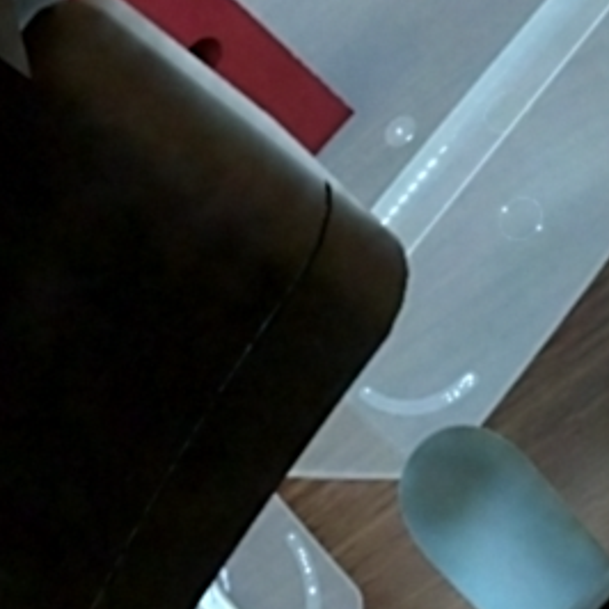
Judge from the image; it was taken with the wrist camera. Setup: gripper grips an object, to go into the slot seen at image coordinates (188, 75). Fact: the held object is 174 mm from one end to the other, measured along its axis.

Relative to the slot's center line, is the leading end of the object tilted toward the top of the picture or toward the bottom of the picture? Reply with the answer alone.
Up

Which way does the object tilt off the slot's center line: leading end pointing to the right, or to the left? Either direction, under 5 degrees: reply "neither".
neither
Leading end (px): x=420, y=444
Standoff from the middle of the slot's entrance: 140.6 mm
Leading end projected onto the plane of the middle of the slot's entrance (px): x=139, y=85
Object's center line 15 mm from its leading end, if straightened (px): x=480, y=512
